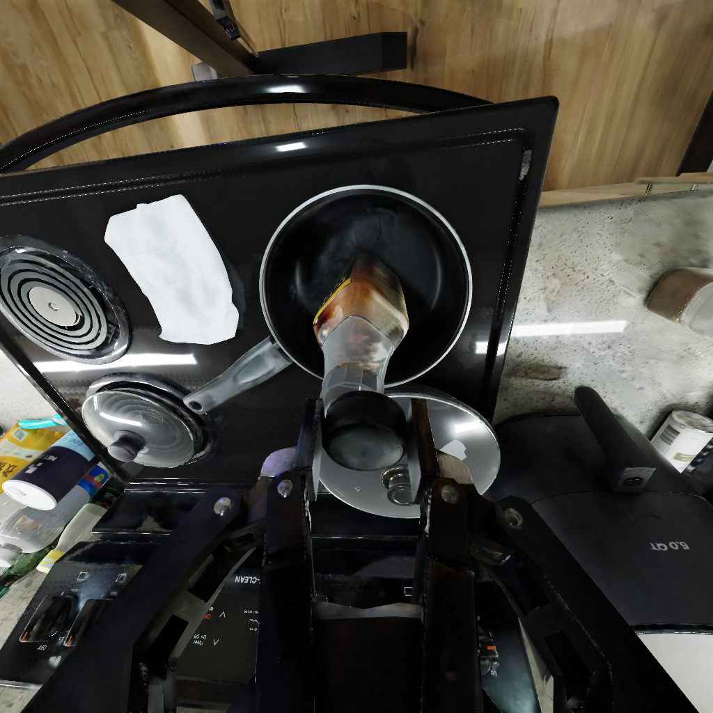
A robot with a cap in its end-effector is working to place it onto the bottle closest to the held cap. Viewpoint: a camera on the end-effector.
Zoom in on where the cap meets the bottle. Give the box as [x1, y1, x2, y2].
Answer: [270, 320, 450, 500]
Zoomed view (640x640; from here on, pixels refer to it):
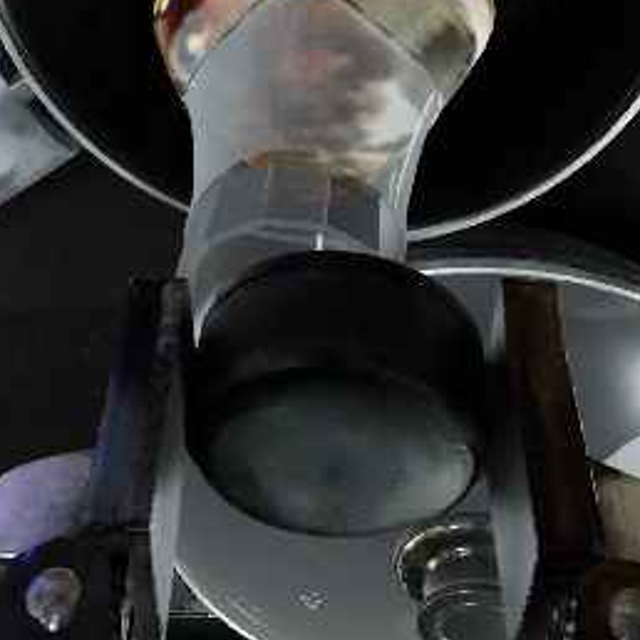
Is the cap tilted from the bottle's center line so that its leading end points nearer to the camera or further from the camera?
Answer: Nearer
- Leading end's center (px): (342, 343)
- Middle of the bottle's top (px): (288, 311)
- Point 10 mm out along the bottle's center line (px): (282, 361)
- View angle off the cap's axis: 48 degrees
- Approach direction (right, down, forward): [0.07, -0.53, 0.85]
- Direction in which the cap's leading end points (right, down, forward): [0.06, -0.59, 0.81]
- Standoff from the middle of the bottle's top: 6 mm
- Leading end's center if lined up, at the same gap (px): (284, 340)
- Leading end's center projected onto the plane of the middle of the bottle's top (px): (343, 314)
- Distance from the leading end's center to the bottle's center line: 8 mm
